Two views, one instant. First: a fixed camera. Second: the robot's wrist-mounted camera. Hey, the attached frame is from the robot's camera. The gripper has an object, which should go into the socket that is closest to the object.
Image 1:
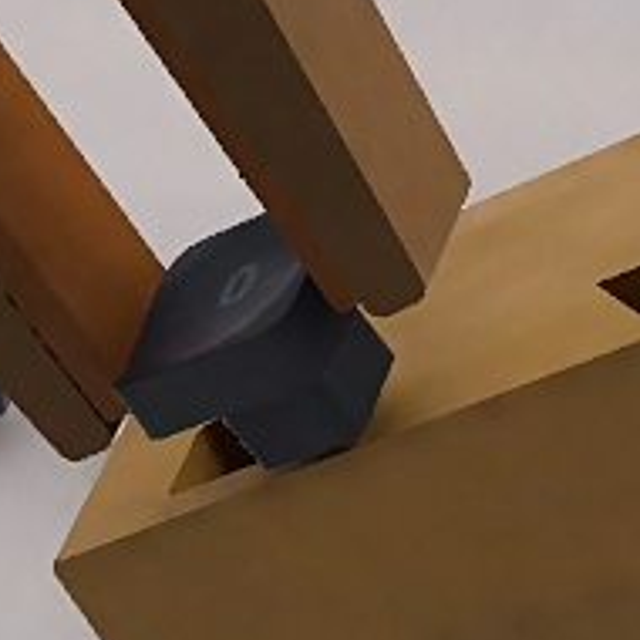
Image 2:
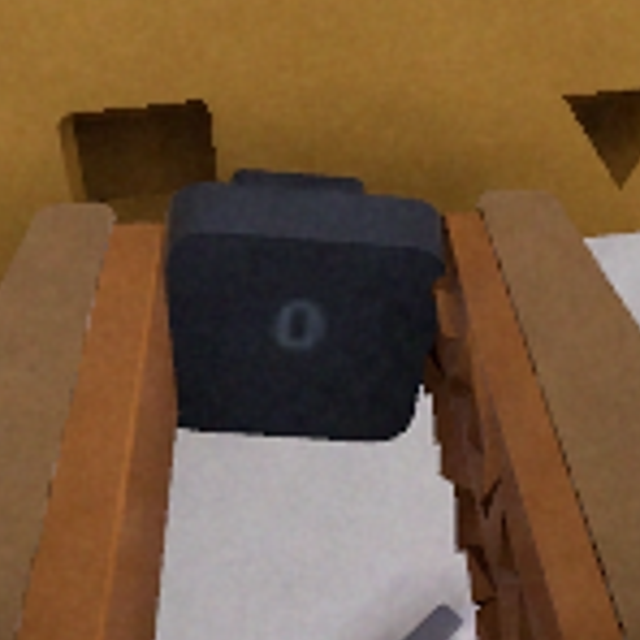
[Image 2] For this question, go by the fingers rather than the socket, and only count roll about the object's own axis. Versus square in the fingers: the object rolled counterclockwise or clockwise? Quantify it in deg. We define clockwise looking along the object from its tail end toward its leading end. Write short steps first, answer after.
Across its leading end, its midline runs from (225, 223) to (356, 233)
Square in the fingers, that would run from (225, 230) to (357, 227)
So it's rolled about 7° clockwise
So: clockwise, 7°
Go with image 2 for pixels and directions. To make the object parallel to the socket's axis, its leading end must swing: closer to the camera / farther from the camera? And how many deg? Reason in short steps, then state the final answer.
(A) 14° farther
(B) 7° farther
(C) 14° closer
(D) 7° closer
Leading end at (291, 228)
10 mm back along its center line: (295, 327)
If it were straight, that would be at (307, 310)
The difference has a component of 17.2 px farther from the camera
At about 14.47 px/mm, that's 17.2 / 14.47 = 1.2 mm
Its tail end leans asin(1.2 / 10) = 7° that way, so its leading end points closer to the camera
So: B
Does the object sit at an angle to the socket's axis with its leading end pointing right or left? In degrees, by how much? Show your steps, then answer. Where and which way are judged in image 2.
Leading end at (291, 228)
10 mm back along its center line: (295, 327)
If it were straight, that would be at (307, 310)
The difference has a component of 12.6 px left
At about 17.2 px/mm, that's 12.6 / 17.2 = 0.7 mm
Its tail end leans asin(0.7 / 10) = 4° that way, so its leading end points right
So: right, 4°
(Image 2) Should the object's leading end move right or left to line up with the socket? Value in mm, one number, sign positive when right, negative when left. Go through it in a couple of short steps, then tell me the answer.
Leading end at (291, 228), socket at (142, 176)
Gap along the axis ≈ 1.3 mm
Pushed straight in, it lands at (289, 219)
Its miss has a component of 142.9 px right
Scale that way ≈ 15.35 px/mm
Offset = 142.9 / 15.35 = 9.3 mm
So: -9.3
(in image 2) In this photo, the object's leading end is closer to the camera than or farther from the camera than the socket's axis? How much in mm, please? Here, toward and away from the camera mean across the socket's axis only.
farther, 4.0 mm
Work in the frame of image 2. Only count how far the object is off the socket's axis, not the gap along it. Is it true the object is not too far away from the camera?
No
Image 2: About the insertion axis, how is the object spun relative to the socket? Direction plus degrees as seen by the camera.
CW 10°
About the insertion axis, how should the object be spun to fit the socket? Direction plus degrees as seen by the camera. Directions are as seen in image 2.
CCW 10°
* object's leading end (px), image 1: (329, 412)
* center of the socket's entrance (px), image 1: (239, 439)
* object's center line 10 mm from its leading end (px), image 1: (240, 302)
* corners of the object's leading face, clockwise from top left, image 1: (298, 387), (397, 350), (361, 438), (260, 473)
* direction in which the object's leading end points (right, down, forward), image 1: [0.59, 0.64, 0.49]
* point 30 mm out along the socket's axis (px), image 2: (130, 484)
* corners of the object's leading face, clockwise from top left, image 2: (231, 167), (366, 178), (347, 285), (220, 276)
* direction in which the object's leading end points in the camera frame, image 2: [0.00, -0.62, 0.79]
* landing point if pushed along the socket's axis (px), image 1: (339, 428)
